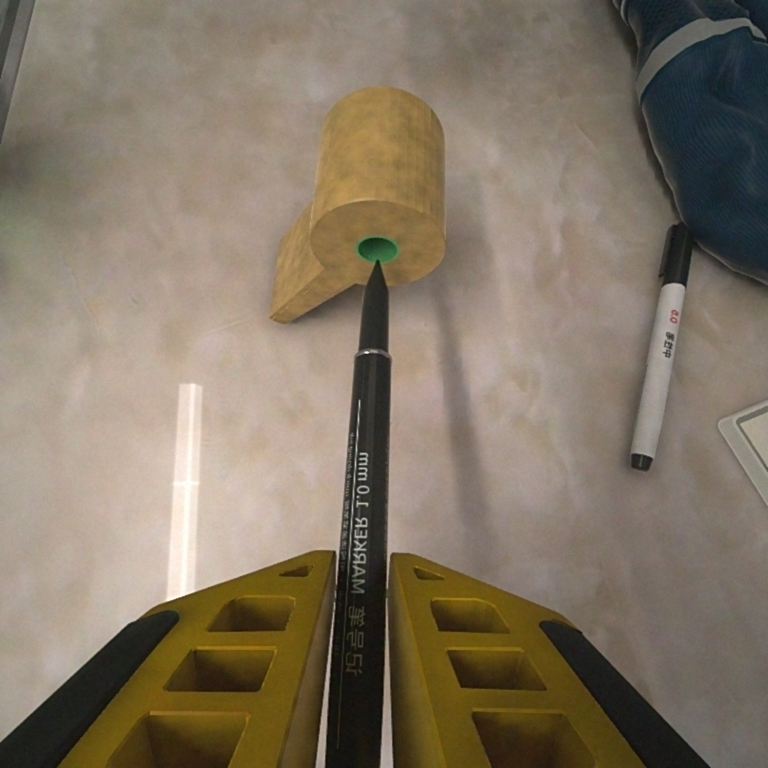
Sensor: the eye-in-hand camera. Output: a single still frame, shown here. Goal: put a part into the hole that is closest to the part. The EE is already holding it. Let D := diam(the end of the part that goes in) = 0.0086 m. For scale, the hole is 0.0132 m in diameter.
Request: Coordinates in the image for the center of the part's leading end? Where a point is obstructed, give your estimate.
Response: [378, 259]
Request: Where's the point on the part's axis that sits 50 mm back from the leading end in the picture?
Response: [371, 390]
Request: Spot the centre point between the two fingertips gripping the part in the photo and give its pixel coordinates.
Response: [362, 571]
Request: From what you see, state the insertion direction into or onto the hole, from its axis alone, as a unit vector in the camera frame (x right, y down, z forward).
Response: [0.04, -0.95, 0.31]
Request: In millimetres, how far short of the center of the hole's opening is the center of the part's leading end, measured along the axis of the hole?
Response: 5 mm
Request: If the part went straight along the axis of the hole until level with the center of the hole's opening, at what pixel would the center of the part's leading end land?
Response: [378, 247]
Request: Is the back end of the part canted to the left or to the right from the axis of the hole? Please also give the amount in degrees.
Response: 0°
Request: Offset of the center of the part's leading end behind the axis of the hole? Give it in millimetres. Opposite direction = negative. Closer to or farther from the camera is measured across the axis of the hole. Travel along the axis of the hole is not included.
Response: -2
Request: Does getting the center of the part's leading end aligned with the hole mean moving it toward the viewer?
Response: No
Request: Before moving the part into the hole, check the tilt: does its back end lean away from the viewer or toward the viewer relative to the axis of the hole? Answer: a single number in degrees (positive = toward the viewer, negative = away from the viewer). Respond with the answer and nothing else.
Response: 12
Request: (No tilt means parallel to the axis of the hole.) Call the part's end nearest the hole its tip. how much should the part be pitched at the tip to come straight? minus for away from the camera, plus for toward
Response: +12°
